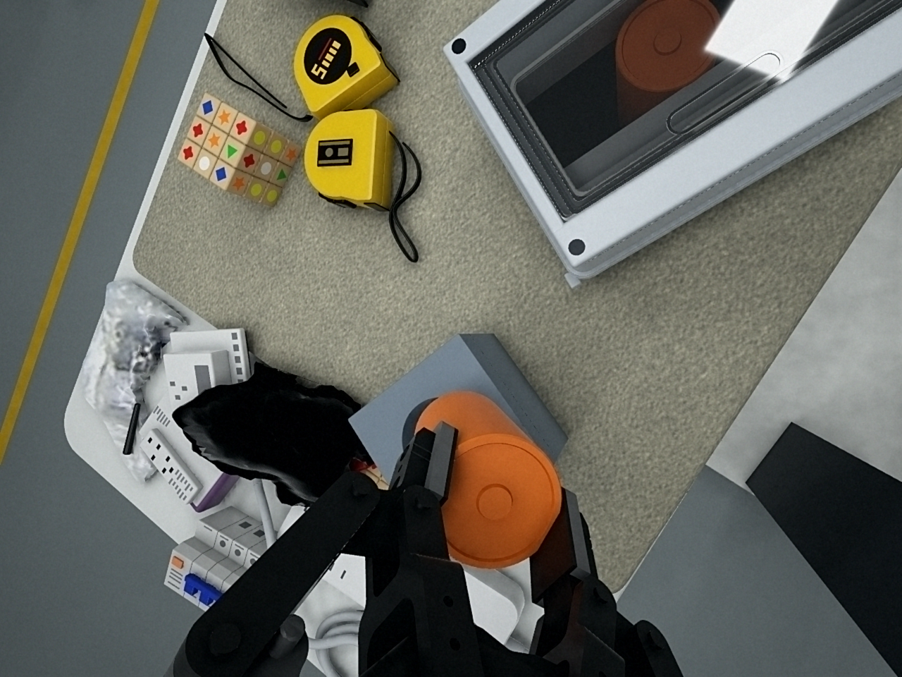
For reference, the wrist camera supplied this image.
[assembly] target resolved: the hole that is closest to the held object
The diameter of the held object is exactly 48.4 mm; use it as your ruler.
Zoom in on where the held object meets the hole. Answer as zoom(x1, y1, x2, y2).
zoom(270, 220, 660, 610)
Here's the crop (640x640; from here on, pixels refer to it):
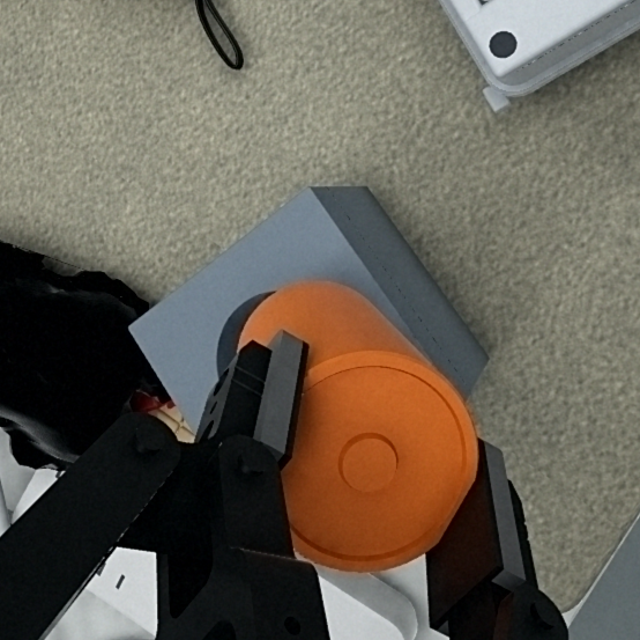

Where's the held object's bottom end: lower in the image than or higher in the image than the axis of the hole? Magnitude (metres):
0.0109 m higher

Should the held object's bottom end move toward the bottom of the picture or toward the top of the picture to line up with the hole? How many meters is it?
0.0109 m down

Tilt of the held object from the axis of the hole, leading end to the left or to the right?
left

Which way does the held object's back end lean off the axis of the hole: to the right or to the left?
right

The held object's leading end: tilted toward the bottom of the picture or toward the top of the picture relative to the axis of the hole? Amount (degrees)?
4° up

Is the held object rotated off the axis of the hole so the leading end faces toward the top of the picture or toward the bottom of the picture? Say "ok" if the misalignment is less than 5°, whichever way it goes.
ok

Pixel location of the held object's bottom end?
[314, 357]

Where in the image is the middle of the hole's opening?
[283, 364]

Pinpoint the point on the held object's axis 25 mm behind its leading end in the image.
[327, 382]

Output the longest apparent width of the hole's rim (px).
149

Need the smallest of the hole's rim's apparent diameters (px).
134

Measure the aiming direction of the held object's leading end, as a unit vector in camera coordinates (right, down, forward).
[-0.12, -0.08, 0.99]

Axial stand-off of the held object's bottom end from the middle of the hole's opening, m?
0.0326 m

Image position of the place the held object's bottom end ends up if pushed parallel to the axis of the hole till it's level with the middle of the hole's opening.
[344, 338]

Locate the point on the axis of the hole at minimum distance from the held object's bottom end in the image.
[247, 386]
